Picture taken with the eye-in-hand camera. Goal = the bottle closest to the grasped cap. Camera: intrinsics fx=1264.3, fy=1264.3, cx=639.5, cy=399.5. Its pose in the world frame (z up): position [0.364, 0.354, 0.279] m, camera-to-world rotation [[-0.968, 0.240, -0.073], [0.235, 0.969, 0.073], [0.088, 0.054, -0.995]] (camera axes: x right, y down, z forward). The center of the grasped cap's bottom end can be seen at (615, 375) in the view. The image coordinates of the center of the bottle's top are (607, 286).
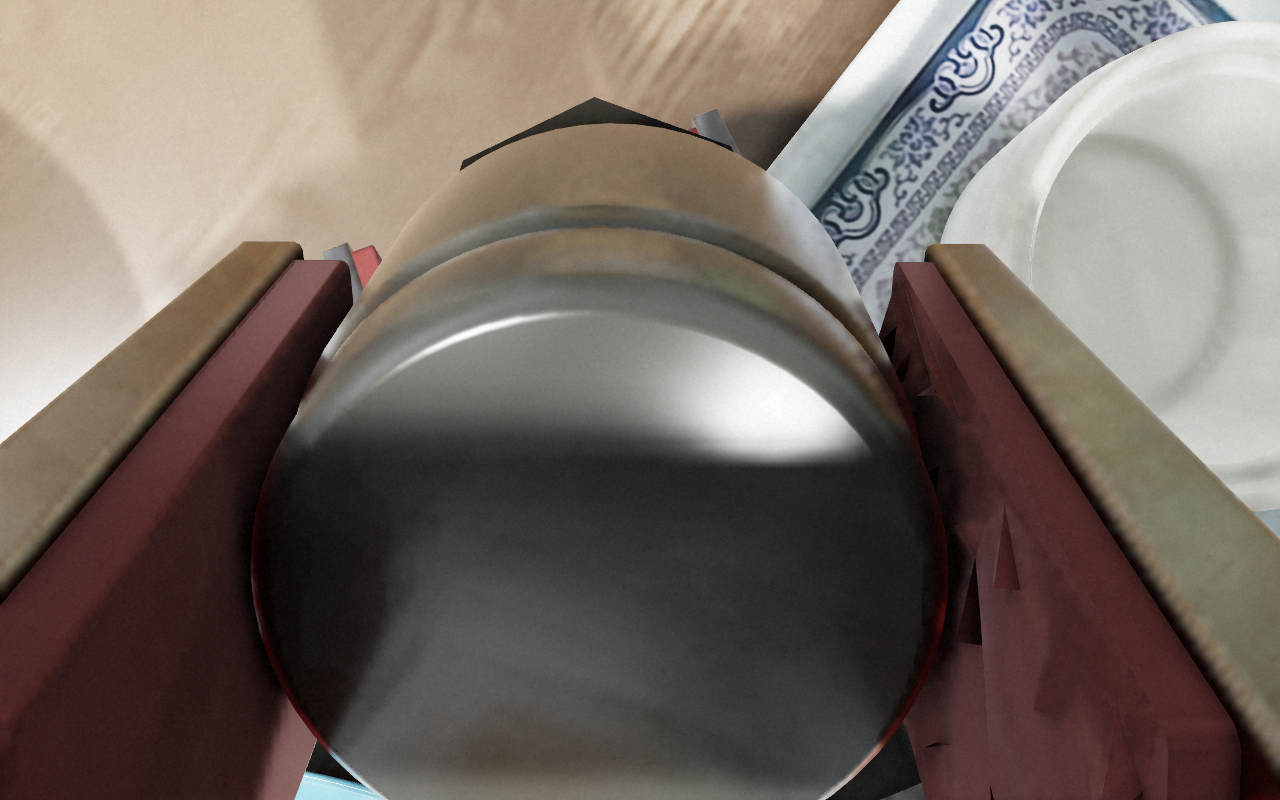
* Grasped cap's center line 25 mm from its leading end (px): (599, 594)
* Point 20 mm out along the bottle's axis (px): (630, 273)
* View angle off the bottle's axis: 4 degrees

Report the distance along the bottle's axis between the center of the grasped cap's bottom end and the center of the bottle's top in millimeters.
Hard to tell from nearly end-on: probably 6 to 17 mm. A look from the side would help.
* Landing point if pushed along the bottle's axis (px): (606, 371)
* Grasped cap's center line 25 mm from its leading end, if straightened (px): (655, 396)
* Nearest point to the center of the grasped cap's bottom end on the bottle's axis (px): (616, 281)

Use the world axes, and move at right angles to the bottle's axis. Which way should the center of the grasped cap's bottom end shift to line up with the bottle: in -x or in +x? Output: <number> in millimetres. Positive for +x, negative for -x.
-1

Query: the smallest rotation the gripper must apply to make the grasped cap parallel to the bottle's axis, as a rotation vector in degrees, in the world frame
[19, -10, 0]

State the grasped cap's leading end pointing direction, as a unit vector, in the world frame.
[-0.17, -0.32, -0.93]

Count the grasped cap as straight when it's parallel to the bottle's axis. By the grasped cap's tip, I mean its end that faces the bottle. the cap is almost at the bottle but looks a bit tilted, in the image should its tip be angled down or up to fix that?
its tip should be angled down.

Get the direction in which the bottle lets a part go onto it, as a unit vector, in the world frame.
[0.00, 0.00, -1.00]

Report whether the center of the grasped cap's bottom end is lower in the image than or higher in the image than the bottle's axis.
Lower

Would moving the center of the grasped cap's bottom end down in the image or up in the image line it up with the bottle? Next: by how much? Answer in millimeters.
Up, 6 mm

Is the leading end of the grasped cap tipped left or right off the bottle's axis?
Right

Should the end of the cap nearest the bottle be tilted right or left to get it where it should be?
left
